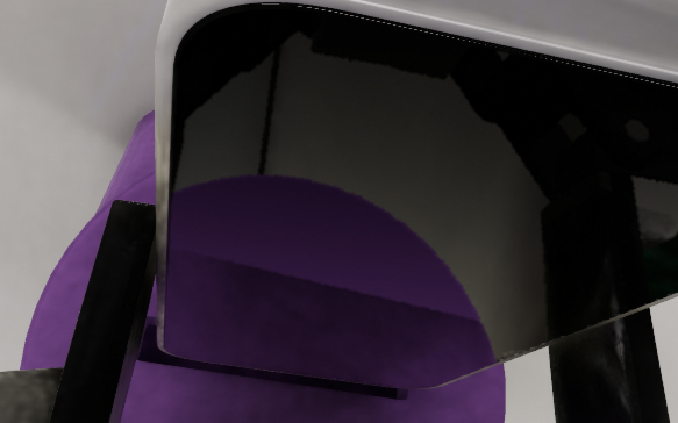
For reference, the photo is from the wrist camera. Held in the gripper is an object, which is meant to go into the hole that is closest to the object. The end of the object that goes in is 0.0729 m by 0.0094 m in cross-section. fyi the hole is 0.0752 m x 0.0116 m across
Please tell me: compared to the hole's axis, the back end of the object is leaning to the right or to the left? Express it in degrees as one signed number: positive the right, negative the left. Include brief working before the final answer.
Leading end at (297, 357)
50 mm back along its center line: (341, 313)
If it were straight, that would be at (328, 321)
The difference has a component of 13.5 px to the right
At about 4.88 px/mm, that's 13.5 / 4.88 = 2.8 mm
Its back end leans asin(2.8 / 50) = 3° that way, so its leading end points to the left
Final answer: +3

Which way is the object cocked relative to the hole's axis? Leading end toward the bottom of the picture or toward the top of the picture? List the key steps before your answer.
Leading end at (297, 357)
50 mm back along its center line: (341, 313)
If it were straight, that would be at (328, 321)
The difference has a component of 8.4 px toward the top of the picture
At about 5.05 px/mm, that's 8.4 / 5.05 = 1.7 mm
Its back end leans asin(1.7 / 50) = 2° that way, so its leading end points toward the bottom of the picture
Final answer: down

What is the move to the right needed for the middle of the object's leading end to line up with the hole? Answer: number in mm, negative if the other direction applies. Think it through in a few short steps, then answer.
Leading end at (297, 357), hole at (275, 358)
Gap along the axis ≈ 5.6 mm
Pushed straight in, it lands at (294, 360)
Its miss has a component of 19.1 px to the right
Scale that way ≈ 3.63 px/mm
Offset = 19.1 / 3.63 = 5.3 mm
Final answer: -5.3

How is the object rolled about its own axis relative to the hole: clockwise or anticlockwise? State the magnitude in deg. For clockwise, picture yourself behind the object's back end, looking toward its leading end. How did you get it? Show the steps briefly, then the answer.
Across its leading end, its midline runs from (184, 341) to (404, 372)
Matched to the hole, that would run from (185, 338) to (404, 374)
So it's rolled about 1° anticlockwise
Final answer: 1° anticlockwise

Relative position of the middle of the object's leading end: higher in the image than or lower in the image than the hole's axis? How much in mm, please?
0.3 mm lower
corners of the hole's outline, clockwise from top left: (143, 315), (409, 357), (407, 401), (132, 359)
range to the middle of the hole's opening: 19.2 cm
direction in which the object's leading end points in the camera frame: [-0.21, 0.48, 0.85]
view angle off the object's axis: 14°
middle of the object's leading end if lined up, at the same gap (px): (277, 355)
